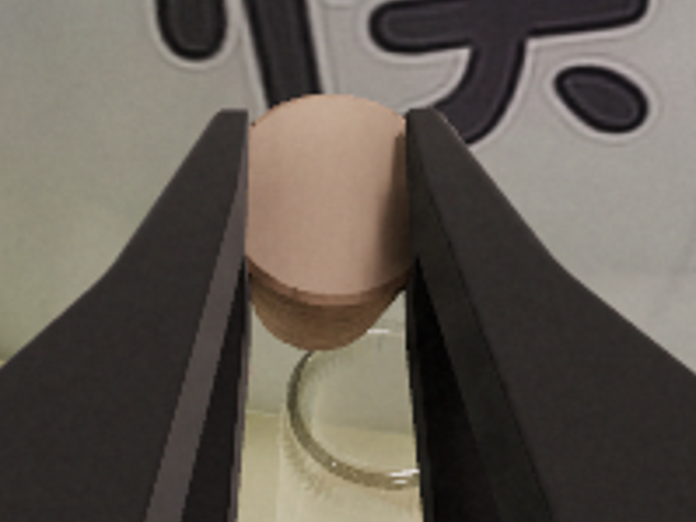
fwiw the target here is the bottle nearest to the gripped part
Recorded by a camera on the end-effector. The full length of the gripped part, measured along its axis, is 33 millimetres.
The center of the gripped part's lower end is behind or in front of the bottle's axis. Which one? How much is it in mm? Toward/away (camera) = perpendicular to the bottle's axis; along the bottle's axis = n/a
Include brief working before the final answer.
Leading end at (317, 289), bottle at (390, 395)
Gap along the axis ≈ 18.8 mm
Pushed straight in, it lands at (310, 366)
Its miss has a component of 19.9 px away from the viewer
Scale that way ≈ 6.08 px/mm
Offset = 19.9 / 6.08 = 3.3 mm
So: Behind, 3.3 mm

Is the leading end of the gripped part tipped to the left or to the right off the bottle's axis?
Left

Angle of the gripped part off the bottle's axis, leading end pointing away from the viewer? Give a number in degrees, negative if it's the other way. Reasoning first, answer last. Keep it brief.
If it were straight, the gripped part would be seen about 36° from end-on
It's seen about 17° from end-on
Its back end leans 36 - 17 = 19° toward the viewer, so its leading end points away from the viewer
So: 19

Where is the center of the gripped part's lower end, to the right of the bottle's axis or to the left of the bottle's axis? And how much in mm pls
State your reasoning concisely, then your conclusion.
Leading end at (317, 289), bottle at (390, 395)
Gap along the axis ≈ 18.8 mm
Pushed straight in, it lands at (310, 366)
Its miss has a component of 83.3 px to the left
Scale that way ≈ 7.4 px/mm
Offset = 83.3 / 7.4 = 11.3 mm
So: Left, 11.3 mm
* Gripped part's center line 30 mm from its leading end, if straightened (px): (331, 125)
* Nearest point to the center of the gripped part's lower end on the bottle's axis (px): (405, 321)
